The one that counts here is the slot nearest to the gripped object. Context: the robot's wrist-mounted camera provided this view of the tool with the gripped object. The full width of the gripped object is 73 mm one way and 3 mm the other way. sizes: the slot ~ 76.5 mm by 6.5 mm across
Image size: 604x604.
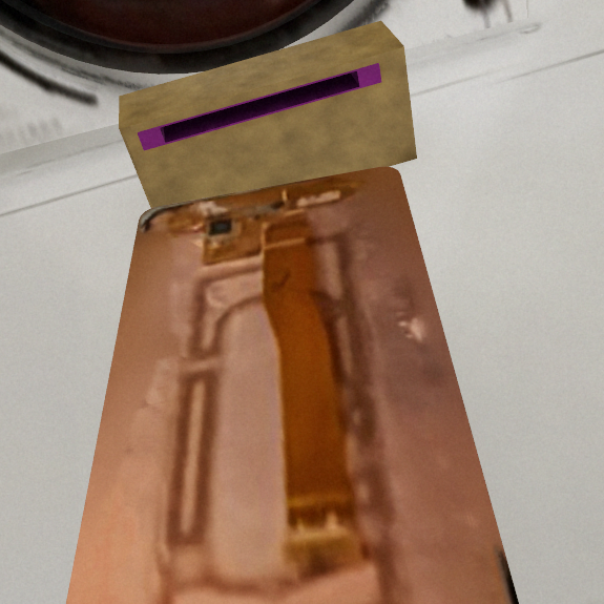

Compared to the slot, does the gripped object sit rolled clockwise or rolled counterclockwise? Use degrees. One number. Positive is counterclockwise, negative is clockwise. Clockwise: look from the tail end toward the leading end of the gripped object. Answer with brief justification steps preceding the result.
Across its leading end, its midline runs from (149, 211) to (390, 168)
Matched to the slot, that would run from (150, 213) to (390, 166)
So it's rolled about 1° clockwise
=> -1
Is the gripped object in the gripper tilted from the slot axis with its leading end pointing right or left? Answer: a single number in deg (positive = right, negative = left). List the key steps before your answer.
Leading end at (267, 190)
50 mm back along its center line: (271, 319)
If it were straight, that would be at (303, 303)
The difference has a component of 35.5 px left
At about 4.43 px/mm, that's 35.5 / 4.43 = 8.0 mm
Its tail end leans asin(8.0 / 50) = 9° that way, so its leading end points right
=> 9
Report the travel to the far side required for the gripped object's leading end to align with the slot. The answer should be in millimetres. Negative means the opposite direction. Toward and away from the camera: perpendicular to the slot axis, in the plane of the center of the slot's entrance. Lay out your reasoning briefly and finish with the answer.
Leading end at (267, 190), slot at (260, 107)
Gap along the axis ≈ 77.7 mm
Pushed straight in, it lands at (233, 83)
Its miss has a component of 31.6 px to the near side
Scale that way ≈ 2.54 px/mm
Offset = 31.6 / 2.54 = 12.4 mm
=> 12.4
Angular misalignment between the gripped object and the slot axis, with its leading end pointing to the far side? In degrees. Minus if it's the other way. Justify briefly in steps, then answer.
Leading end at (267, 190)
50 mm back along its center line: (271, 319)
If it were straight, that would be at (303, 303)
The difference has a component of 6.9 px to the far side
At about 3.34 px/mm, that's 6.9 / 3.34 = 2.1 mm
Its tail end leans asin(2.1 / 50) = 2° that way, so its leading end points to the near side
=> -2
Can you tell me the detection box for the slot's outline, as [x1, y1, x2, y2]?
[159, 70, 359, 142]
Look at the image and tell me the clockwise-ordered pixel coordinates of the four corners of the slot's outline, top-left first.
(159, 127), (357, 70), (359, 86), (165, 142)
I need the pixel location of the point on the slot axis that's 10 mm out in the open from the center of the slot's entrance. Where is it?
(264, 118)
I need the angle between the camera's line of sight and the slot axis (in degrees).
25°
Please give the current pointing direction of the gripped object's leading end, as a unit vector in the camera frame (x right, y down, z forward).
[-0.03, -0.66, 0.75]
